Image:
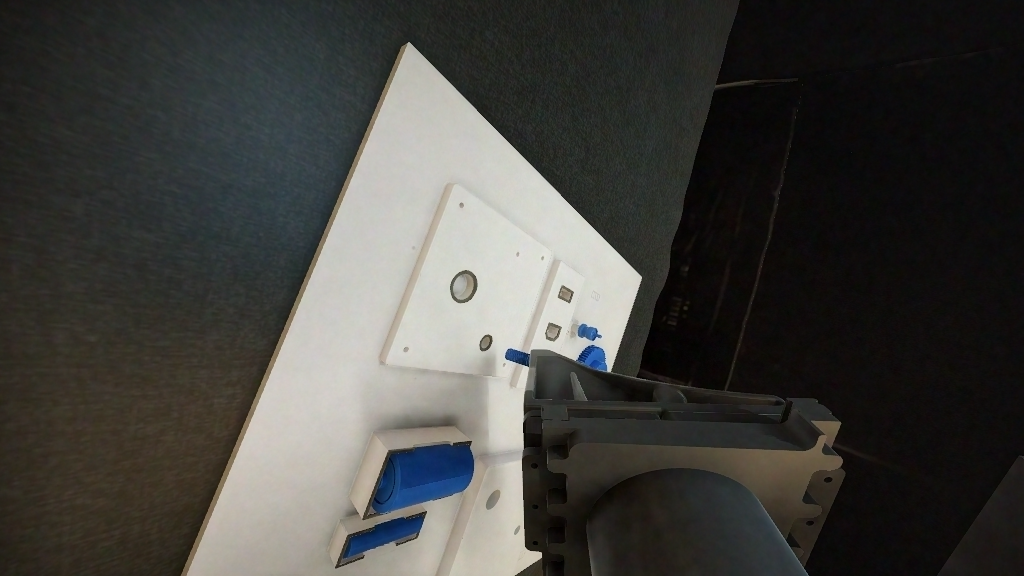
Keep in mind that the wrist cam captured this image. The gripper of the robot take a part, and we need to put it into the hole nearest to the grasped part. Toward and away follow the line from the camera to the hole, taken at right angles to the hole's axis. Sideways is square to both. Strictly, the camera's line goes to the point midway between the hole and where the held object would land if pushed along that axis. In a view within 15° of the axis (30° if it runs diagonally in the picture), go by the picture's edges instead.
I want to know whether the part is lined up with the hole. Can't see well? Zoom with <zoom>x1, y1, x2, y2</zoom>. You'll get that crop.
<zoom>440, 290, 540, 390</zoom>
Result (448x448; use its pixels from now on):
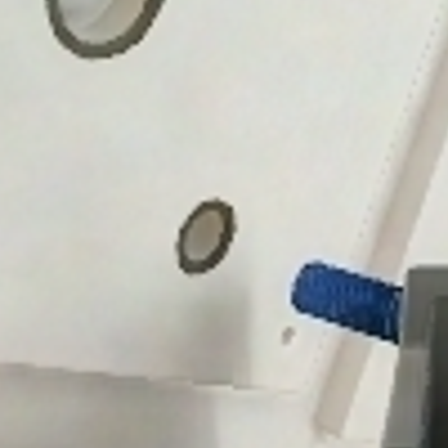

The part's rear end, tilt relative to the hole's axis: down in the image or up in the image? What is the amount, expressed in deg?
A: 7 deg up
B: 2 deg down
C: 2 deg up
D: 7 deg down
A

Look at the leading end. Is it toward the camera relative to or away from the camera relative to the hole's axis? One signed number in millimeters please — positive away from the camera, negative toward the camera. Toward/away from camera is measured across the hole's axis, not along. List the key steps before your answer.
Leading end at (306, 286), hole at (206, 236)
Gap along the axis ≈ 22.7 mm
Pushed straight in, it lands at (206, 237)
Its miss has a component of 0.5 px away from the camera
Scale that way ≈ 4.18 px/mm
Offset = 0.5 / 4.18 = 0.1 mm
=> 0.1

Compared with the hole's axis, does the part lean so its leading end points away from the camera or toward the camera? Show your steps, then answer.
Leading end at (306, 286)
10 mm back along its center line: (363, 304)
If it were straight, that would be at (355, 309)
The difference has a component of 5.9 px away from the camera
At about 4.02 px/mm, that's 5.9 / 4.02 = 1.5 mm
Its rear end leans asin(1.5 / 10) = 9° that way, so its leading end points toward the camera
=> toward
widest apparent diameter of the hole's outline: 56 px
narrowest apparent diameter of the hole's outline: 37 px
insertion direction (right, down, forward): [-0.72, -0.21, 0.66]
